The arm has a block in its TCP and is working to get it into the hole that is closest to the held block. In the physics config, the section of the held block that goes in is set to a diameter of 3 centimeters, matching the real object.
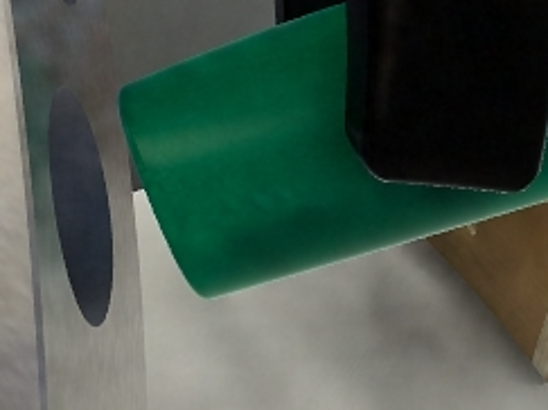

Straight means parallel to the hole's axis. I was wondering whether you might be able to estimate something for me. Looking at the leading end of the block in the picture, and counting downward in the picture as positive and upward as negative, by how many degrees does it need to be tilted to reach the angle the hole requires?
-14.5°
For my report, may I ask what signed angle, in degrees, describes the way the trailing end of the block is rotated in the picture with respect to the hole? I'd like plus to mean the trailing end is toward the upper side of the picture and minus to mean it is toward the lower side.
+14.5°
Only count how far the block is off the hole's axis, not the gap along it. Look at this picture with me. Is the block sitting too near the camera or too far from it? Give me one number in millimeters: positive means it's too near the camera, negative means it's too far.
-2.2 mm
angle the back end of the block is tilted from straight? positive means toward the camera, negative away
+3.8°
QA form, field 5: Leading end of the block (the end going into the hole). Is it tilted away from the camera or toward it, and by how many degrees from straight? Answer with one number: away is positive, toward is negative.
3.8°
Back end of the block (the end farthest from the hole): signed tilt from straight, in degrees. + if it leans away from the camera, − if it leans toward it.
-3.8°
